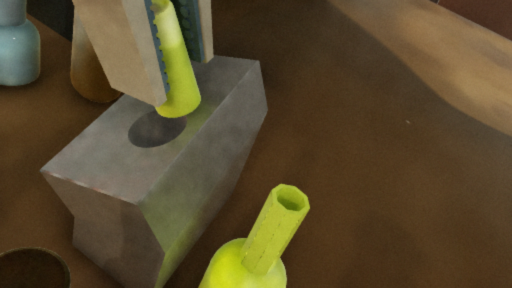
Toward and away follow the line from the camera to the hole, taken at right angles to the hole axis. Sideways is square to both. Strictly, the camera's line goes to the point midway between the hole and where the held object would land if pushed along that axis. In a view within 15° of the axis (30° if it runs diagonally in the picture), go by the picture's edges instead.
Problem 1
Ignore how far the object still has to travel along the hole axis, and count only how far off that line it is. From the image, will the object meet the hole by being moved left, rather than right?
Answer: Yes

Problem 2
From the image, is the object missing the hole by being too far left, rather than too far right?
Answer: No

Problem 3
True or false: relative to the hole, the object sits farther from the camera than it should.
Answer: True

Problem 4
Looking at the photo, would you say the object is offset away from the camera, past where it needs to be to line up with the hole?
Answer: Yes
